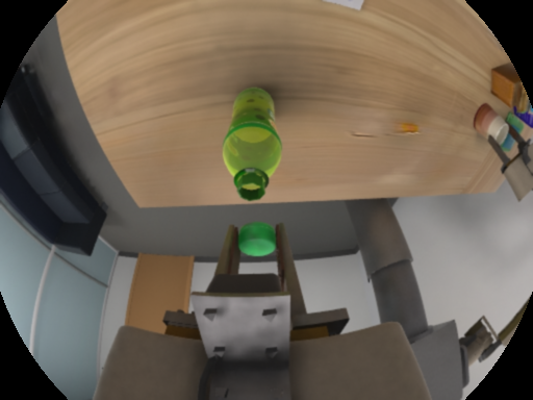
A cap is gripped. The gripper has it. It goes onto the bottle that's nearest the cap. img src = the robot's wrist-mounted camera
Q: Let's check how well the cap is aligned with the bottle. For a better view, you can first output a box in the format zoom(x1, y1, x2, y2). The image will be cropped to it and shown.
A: zoom(200, 150, 320, 270)
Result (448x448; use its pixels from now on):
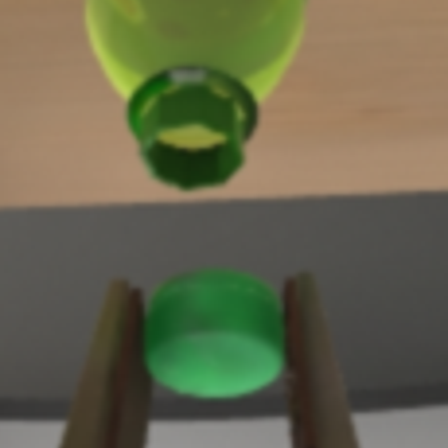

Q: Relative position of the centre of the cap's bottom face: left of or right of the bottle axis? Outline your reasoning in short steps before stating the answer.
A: Leading end at (214, 308), bottle at (191, 157)
Gap along the axis ≈ 32.1 mm
Pushed straight on, it lands at (213, 195)
Its miss has a component of 21.9 px right
Scale that way ≈ 4.17 px/mm
Offset = 21.9 / 4.17 = 5.3 mm
=> Right

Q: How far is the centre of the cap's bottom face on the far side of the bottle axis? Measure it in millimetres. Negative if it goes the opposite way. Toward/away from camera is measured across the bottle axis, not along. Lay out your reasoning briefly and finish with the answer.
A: Leading end at (214, 308), bottle at (191, 157)
Gap along the axis ≈ 32.1 mm
Pushed straight on, it lands at (213, 195)
Its miss has a component of 37.8 px away from the camera
Scale that way ≈ 2.72 px/mm
Offset = 37.8 / 2.72 = 13.9 mm
=> 13.9

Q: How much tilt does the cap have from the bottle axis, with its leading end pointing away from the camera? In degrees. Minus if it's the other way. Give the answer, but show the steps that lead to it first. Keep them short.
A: If it were straight, the cap would be seen about 60° from end-on
It's seen about 56° from end-on
Its tail end leans 60 - 56 = 4° towards the camera, so its leading end points away from the camera
=> 4
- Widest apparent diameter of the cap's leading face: 132 px
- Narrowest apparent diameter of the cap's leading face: 73 px
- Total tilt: 3°
